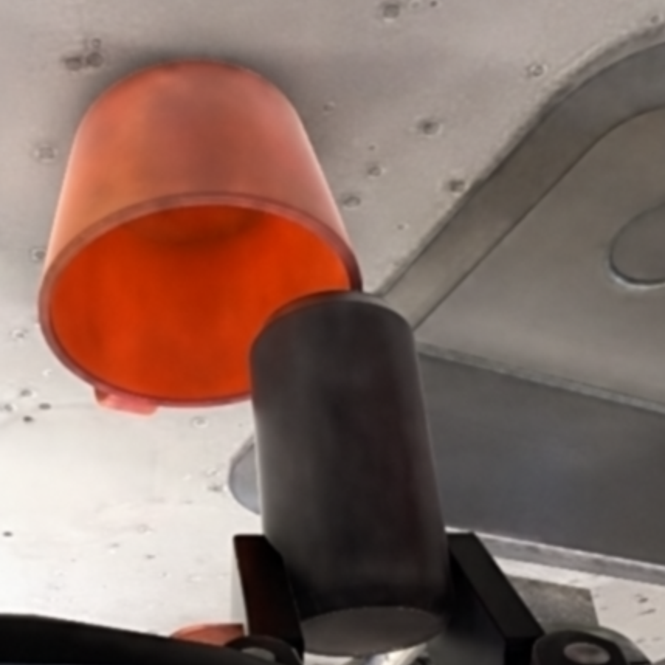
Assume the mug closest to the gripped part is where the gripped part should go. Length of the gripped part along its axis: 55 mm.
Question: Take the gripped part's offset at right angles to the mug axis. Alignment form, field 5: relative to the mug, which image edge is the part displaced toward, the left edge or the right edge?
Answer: Right edge

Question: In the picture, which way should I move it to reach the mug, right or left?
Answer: left

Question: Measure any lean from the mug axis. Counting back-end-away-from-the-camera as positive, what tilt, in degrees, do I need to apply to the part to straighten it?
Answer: -4 degrees

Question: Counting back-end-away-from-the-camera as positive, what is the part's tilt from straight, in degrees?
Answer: 4 degrees
